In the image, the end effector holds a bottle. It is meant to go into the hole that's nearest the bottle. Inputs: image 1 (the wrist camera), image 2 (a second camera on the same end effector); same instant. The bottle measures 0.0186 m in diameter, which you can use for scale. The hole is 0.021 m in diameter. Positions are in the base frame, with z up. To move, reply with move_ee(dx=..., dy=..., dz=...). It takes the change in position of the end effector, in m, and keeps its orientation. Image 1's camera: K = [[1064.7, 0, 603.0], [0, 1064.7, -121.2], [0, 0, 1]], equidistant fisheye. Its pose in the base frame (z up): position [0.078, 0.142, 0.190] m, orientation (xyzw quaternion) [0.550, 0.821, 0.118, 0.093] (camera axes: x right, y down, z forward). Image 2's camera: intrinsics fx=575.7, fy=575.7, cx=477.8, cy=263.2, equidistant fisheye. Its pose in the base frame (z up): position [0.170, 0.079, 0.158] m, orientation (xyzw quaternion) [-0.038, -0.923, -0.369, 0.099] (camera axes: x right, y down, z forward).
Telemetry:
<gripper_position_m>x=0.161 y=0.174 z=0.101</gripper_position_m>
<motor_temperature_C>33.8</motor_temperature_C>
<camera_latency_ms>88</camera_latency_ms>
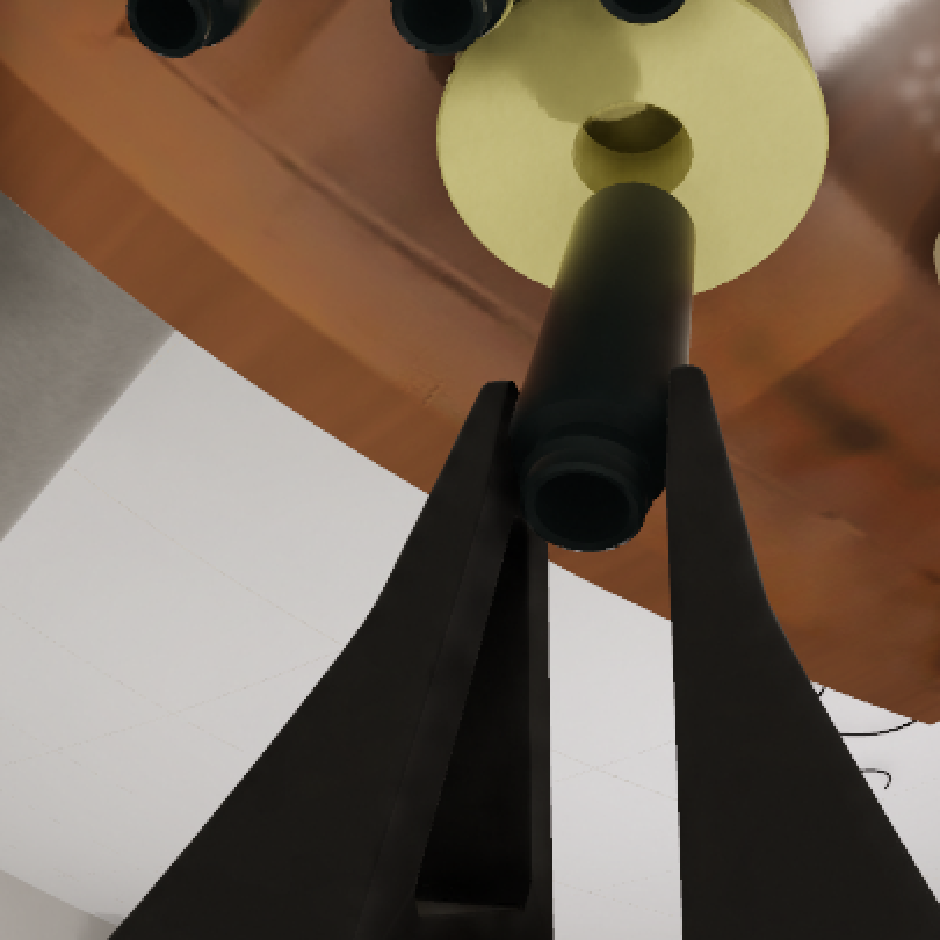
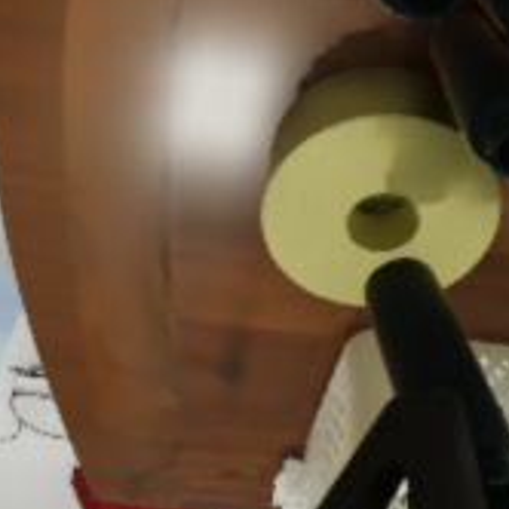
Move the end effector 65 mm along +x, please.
move_ee(dx=0.065, dy=0.000, dz=0.000)
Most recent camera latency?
88 ms
